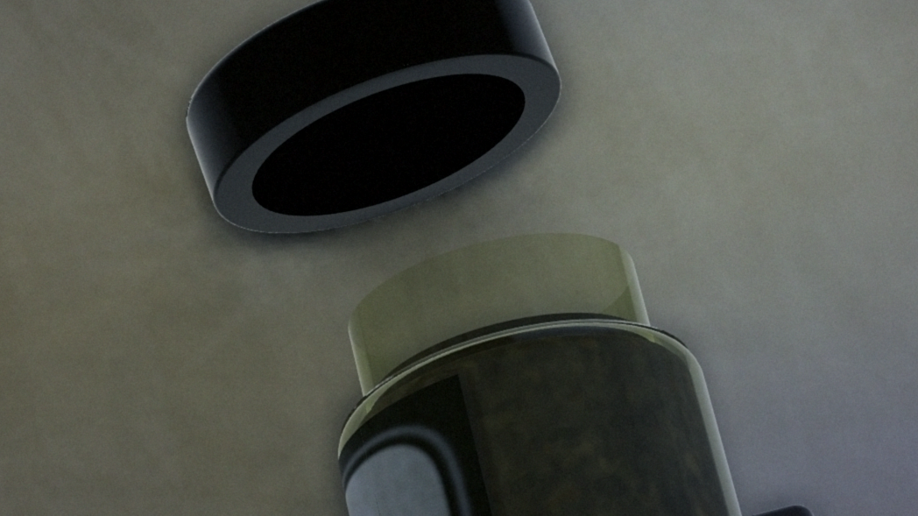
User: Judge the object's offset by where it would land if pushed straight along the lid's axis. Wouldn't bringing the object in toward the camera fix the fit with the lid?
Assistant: No

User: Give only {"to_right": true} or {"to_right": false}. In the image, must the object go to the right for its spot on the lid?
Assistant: {"to_right": false}

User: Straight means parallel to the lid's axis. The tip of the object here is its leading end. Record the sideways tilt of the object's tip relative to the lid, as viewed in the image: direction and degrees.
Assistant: Right, 6°

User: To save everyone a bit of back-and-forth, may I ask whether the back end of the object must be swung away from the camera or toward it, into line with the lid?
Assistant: Away

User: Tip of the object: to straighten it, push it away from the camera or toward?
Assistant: Toward

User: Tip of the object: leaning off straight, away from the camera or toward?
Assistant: Away
